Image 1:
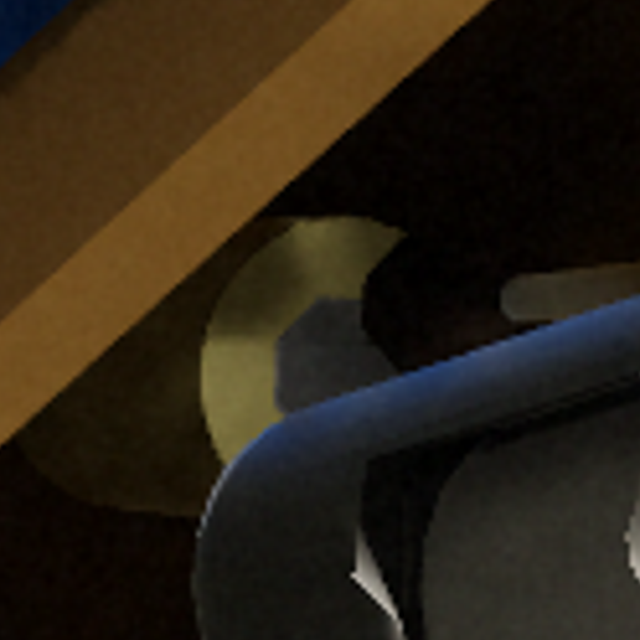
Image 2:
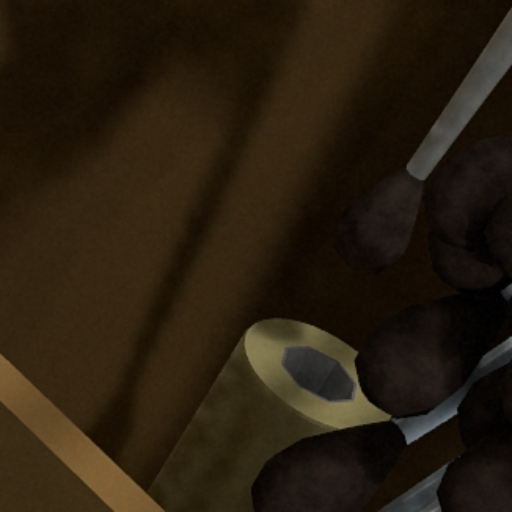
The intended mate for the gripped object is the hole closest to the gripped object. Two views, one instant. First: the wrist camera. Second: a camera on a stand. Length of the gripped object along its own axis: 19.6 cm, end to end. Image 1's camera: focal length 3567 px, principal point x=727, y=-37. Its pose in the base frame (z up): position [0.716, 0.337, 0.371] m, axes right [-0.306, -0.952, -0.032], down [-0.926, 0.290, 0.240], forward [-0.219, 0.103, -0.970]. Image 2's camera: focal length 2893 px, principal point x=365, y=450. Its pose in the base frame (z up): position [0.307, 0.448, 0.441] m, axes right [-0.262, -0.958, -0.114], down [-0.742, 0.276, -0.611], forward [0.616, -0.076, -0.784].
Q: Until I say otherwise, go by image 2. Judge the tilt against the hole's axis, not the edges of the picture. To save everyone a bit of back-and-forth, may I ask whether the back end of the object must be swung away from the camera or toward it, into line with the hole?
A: Toward

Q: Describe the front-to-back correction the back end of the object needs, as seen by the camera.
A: Leaning toward the camera

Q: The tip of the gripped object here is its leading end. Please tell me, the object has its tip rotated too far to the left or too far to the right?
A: Too far to the left.

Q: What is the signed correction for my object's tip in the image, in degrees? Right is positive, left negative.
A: 3°

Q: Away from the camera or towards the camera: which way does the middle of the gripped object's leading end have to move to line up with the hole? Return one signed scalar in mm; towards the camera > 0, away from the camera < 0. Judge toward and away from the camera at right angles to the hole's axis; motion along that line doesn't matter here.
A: 5.0
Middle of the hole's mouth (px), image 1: x=344, y=374
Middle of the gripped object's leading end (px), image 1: x=396, y=308
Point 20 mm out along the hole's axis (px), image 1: x=446, y=377
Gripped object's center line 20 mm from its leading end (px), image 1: x=519, y=299
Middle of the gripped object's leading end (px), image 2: x=352, y=262
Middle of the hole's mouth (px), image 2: x=319, y=374
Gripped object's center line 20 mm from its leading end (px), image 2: x=416, y=172
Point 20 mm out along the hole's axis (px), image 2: x=375, y=285
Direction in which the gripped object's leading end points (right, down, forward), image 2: [-0.53, 0.71, 0.46]
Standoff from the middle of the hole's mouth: 18.8 mm
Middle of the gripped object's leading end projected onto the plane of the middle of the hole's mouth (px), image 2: x=300, y=345
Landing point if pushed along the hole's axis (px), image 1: x=303, y=308
